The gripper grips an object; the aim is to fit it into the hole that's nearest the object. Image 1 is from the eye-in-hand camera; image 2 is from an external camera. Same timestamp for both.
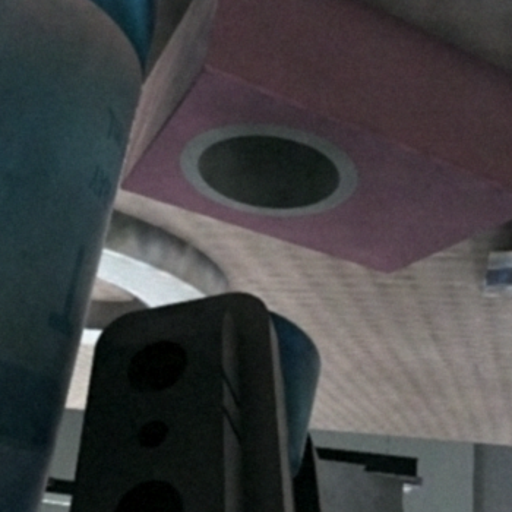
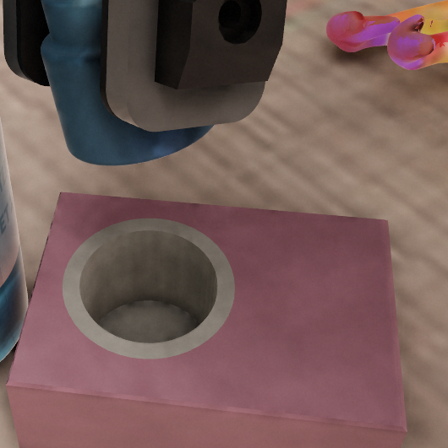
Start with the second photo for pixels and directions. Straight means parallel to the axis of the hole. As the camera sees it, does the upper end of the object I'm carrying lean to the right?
No
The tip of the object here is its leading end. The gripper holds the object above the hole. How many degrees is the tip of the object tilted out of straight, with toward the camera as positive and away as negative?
+17°
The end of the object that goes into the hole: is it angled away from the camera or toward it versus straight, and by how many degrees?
Toward the camera, 17°
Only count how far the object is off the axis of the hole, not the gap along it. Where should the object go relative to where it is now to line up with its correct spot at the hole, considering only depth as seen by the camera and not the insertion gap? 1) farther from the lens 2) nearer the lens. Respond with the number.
2
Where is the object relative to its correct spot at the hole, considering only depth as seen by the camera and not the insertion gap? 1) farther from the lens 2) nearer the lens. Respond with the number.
1
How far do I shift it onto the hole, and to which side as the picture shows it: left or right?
1 mm to the right
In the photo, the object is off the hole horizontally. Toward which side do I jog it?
The right side
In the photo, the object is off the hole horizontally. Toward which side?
The left side
